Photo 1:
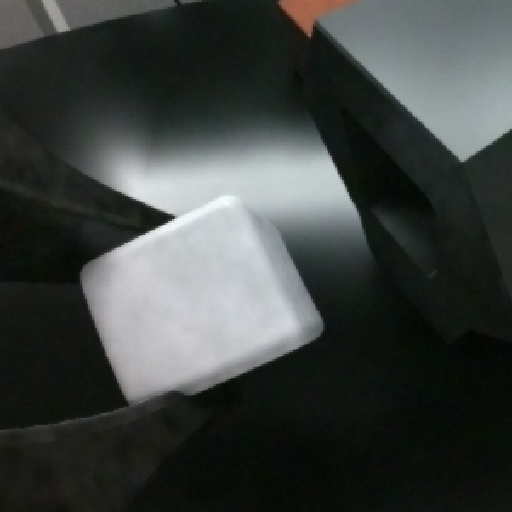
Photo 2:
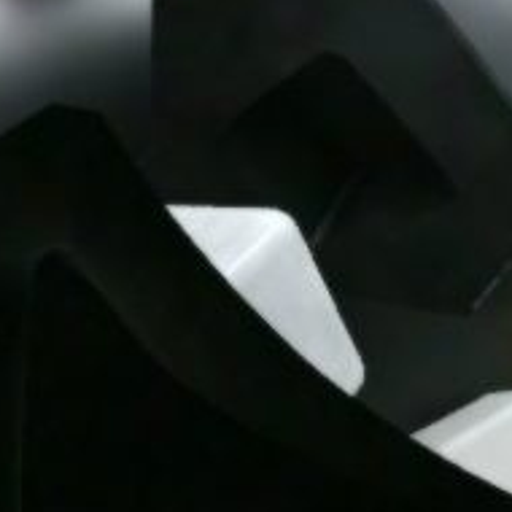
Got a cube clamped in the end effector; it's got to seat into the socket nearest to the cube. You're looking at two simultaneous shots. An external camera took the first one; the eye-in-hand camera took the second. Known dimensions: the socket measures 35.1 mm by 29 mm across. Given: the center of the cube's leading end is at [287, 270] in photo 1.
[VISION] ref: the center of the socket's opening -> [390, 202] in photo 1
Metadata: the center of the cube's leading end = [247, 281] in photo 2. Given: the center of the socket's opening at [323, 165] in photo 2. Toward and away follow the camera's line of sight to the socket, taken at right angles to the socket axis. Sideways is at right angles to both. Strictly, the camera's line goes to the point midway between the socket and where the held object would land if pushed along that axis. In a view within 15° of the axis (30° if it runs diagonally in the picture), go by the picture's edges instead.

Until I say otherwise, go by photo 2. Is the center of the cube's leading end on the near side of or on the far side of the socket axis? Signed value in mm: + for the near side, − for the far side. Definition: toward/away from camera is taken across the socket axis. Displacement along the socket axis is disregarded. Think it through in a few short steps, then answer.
Photo 2: leading end at [247, 281], socket at [323, 165]
Photo 1: leading end at [287, 270], socket at [390, 202]
Let g be the gap along the axis, d the offset away from photo 2's camera, and s the offset to the right in photo 2
s ≈ 0.2 mm
In photo 2 it looks 18.6 mm out along the axis: 0.75 g + 0.66 d = 18.6
In photo 1 it looks 0.4 mm across the axis (down is positive): 0.74 d + 0.68 s = 0.4
Solving: g = 24.5 mm, d = 0.4 mm
So: -0.4
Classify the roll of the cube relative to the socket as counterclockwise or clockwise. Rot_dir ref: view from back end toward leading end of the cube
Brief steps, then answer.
Across its leading end, its midline runs from [202, 199] to [285, 350]
Matched to the socket, that would run from [184, 204] to [306, 352]
So it's rolled about 20° clockwise
So: Clockwise
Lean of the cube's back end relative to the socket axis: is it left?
Yes
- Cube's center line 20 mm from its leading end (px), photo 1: [198, 312]
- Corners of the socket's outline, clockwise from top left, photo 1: [338, 99], [435, 205], [437, 287], [362, 199]
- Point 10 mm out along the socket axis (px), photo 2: [294, 207]
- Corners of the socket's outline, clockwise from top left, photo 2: [205, 141], [332, 43], [465, 197], [318, 253]
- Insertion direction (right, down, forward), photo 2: [0.43, -0.72, 0.55]
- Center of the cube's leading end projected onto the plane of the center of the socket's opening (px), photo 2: [324, 167]
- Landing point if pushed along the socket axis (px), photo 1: [391, 204]
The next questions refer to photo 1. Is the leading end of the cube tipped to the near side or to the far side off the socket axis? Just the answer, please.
Near side
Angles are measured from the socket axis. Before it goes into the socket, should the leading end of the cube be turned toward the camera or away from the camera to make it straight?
away
